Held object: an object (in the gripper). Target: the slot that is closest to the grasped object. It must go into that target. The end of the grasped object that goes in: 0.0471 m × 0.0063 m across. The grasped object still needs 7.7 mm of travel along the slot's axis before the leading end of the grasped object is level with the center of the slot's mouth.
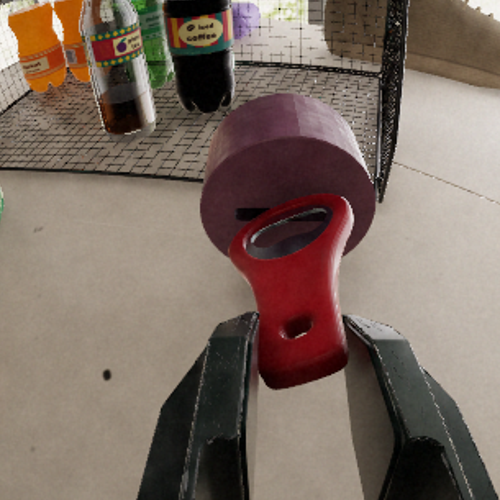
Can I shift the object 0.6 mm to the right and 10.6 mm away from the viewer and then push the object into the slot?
No. Swing the object's back end 17° away from the viewer, pivoting on its leading end. Twist it 25° clockwise, as seen from its back end. Then make that move, and push it straight in.
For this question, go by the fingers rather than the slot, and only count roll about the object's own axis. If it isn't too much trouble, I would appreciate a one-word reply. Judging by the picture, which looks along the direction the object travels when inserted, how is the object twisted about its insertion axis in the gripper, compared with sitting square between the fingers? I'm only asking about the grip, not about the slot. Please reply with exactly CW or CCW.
CCW
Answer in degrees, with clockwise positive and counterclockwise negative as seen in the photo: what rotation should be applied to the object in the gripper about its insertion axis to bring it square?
+22°
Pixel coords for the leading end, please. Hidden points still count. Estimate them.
(286, 206)
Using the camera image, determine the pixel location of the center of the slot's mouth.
(288, 214)
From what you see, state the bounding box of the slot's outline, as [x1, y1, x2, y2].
[234, 207, 342, 221]
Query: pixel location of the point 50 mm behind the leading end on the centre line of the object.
(293, 266)
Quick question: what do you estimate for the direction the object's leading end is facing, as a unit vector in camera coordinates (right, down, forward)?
[0.01, -0.54, 0.84]
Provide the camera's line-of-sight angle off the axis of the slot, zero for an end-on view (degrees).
39°
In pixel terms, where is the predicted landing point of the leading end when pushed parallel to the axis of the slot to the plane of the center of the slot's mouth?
(285, 195)
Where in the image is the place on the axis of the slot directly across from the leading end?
(290, 225)
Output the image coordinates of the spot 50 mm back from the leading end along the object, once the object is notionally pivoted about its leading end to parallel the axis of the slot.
(295, 301)
